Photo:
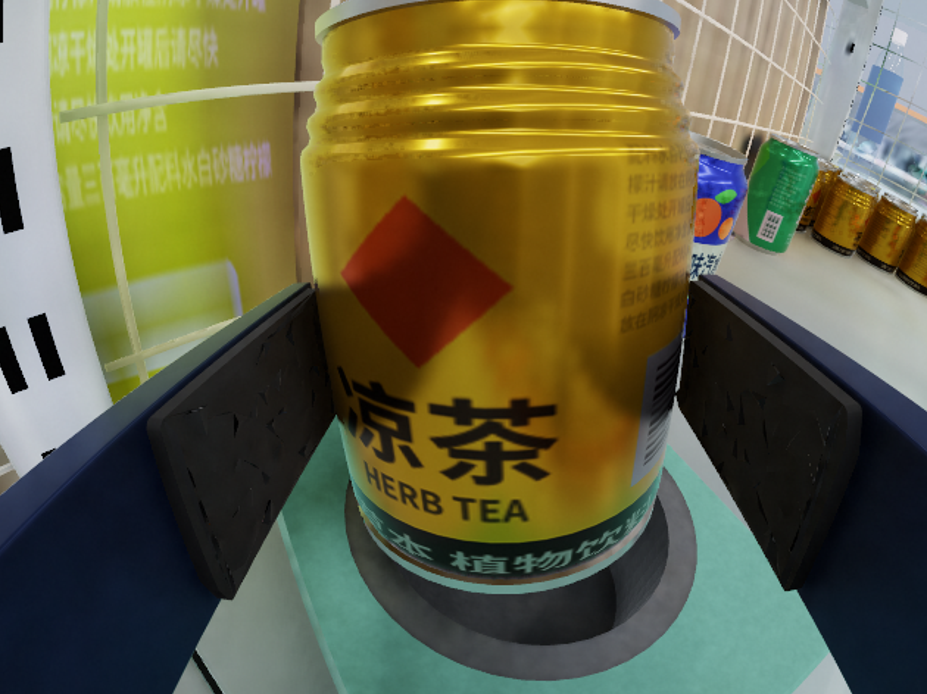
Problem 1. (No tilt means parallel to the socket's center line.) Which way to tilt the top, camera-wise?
Toward the camera.
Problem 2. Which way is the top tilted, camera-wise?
Away from the camera.
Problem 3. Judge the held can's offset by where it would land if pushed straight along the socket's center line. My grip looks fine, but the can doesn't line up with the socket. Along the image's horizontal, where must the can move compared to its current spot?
To the right of it.
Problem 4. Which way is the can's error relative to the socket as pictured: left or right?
Left
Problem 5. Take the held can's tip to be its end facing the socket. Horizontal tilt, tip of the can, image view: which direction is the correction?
Left
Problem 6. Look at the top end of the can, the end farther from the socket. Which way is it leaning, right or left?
Left
